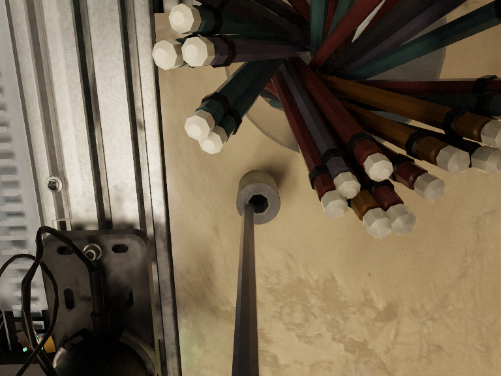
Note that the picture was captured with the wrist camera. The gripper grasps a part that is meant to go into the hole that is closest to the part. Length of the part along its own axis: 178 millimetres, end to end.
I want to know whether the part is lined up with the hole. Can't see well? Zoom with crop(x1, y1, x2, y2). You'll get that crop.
crop(190, 140, 290, 240)
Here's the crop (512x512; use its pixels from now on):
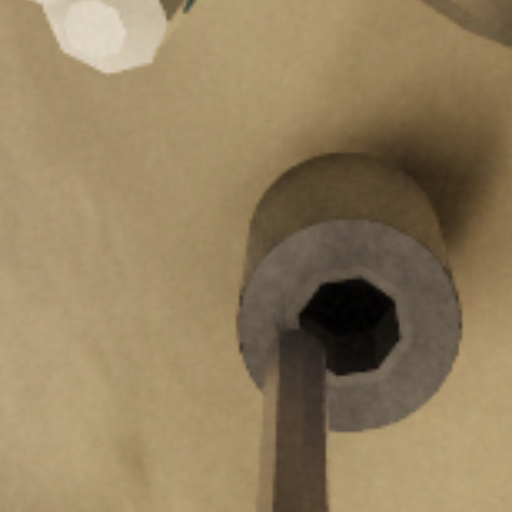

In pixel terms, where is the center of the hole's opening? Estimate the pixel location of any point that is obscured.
(349, 327)

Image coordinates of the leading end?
(296, 355)

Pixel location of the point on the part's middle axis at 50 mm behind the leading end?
(294, 502)

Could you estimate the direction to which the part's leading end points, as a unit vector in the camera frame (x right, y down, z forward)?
[0.00, -0.23, 0.97]

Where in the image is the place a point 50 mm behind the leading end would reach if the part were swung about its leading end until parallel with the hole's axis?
(292, 507)

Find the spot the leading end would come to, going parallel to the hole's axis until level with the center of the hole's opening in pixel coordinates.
(296, 349)

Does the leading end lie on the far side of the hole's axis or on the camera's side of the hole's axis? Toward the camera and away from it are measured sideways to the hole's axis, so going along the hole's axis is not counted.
Far side

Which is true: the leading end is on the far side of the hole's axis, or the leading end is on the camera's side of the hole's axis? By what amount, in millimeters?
Far side, 2.6 mm
